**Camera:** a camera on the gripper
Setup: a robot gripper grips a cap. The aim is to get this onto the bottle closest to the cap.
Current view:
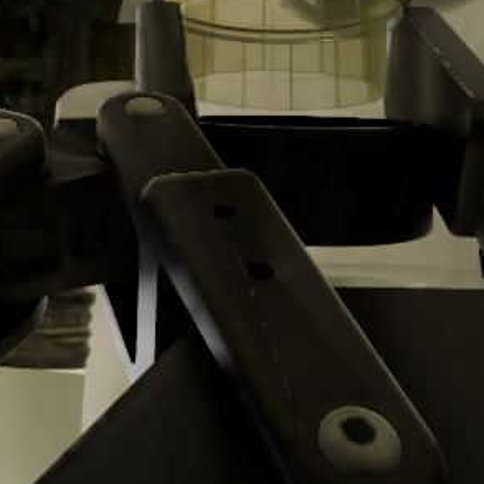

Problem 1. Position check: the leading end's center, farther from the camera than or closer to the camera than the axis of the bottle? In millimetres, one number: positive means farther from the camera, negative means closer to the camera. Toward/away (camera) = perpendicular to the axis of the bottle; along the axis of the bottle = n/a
-4.7
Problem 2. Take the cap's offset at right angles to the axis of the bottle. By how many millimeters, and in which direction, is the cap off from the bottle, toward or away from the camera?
4.7 mm toward the camera
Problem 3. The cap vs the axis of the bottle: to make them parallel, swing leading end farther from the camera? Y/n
yes
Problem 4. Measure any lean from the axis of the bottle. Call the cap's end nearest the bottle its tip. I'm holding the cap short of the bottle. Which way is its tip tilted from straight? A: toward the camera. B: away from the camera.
A
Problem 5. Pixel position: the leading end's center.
(299, 120)
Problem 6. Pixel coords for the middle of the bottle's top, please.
(278, 92)
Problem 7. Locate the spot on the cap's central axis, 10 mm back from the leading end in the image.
(299, 185)
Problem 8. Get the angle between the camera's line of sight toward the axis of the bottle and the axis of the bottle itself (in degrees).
79
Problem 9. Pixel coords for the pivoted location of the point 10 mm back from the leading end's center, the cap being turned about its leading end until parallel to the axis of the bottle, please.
(299, 185)
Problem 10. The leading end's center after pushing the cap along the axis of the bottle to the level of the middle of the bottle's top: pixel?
(298, 86)
